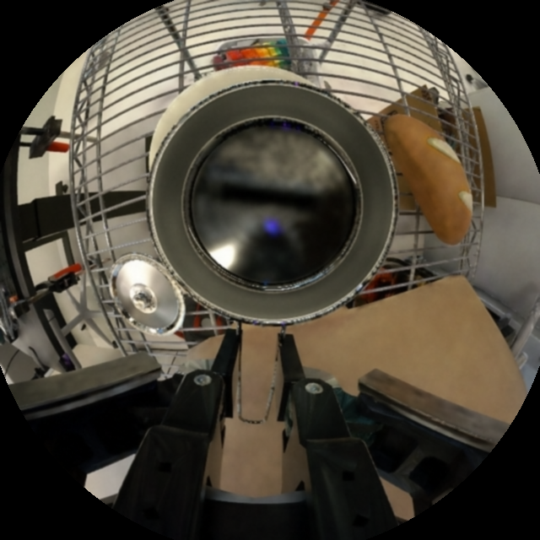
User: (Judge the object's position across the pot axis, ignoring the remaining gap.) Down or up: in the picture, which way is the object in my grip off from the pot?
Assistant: down

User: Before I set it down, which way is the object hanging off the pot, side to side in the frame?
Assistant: Right

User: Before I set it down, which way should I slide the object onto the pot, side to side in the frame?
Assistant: Left

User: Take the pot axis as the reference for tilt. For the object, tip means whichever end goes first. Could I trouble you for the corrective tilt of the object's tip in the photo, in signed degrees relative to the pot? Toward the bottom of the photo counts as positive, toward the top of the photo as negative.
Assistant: -6°

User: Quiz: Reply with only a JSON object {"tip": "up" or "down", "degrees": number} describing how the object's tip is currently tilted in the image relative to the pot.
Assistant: {"tip": "down", "degrees": 6}

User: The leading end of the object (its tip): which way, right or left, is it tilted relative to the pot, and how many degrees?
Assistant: Right, 3°

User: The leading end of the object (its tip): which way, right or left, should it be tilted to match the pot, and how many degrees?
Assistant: Left, 3°
